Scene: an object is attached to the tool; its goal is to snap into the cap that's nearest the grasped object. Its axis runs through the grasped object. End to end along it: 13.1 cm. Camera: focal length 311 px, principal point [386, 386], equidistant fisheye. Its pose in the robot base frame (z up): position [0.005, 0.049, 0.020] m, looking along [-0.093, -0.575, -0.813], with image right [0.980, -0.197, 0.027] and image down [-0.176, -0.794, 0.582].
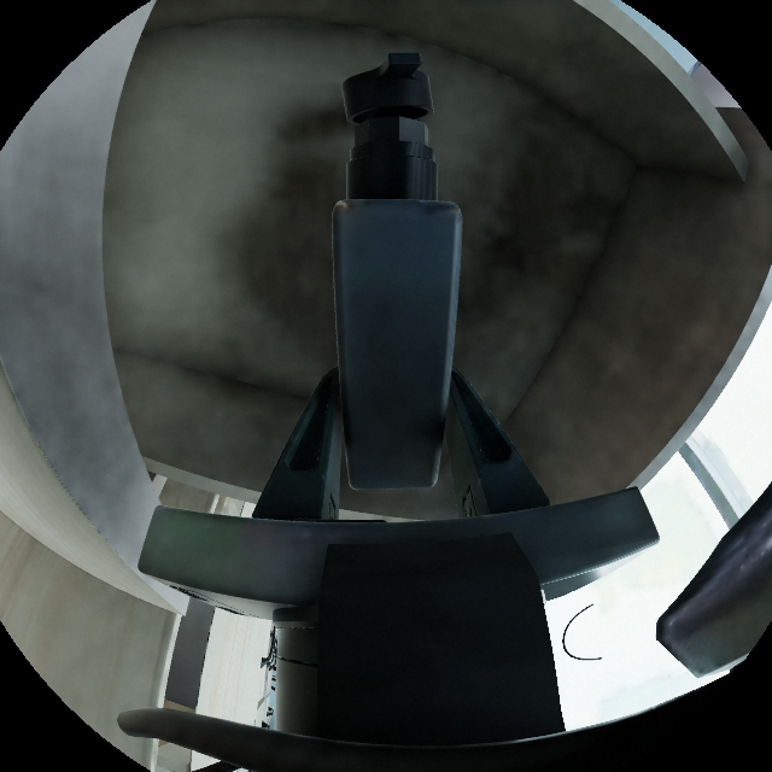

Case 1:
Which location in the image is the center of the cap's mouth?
[390, 115]
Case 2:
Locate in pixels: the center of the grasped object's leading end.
[392, 127]
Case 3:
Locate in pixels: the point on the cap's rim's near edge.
[389, 106]
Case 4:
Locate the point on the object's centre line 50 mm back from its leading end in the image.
[391, 263]
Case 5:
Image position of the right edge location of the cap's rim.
[428, 112]
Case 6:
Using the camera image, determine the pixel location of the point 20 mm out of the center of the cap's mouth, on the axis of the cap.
[397, 166]
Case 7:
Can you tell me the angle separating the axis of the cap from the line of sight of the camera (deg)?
76°
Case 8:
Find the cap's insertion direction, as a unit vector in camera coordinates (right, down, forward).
[-0.12, -0.81, -0.58]
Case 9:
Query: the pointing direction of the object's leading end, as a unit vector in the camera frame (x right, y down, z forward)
[0.00, -0.88, -0.48]
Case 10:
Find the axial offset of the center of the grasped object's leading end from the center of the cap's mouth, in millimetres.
5.7 mm
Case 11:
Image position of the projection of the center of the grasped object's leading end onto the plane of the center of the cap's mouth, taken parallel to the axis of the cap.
[390, 113]
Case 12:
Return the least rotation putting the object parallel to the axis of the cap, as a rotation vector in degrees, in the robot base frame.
[7, -1, 7]
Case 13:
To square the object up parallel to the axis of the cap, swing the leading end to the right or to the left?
Left
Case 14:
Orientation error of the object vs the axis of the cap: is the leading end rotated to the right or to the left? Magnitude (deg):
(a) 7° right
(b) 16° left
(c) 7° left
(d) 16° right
a
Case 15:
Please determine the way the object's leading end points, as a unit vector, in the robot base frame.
[0.20, 0.97, -0.12]
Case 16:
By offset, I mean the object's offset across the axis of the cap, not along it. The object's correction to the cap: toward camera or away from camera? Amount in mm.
Away from camera, 4.0 mm.
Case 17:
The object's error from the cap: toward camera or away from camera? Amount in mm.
Toward camera, 4.0 mm.
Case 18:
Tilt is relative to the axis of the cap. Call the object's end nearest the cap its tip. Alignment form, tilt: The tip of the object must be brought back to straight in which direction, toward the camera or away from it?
The tip must be brought back 7° toward the camera.
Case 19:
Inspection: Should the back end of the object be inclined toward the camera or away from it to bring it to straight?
The back end should be inclined 7° away from the camera.
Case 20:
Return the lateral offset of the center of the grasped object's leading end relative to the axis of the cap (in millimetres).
4.0 mm
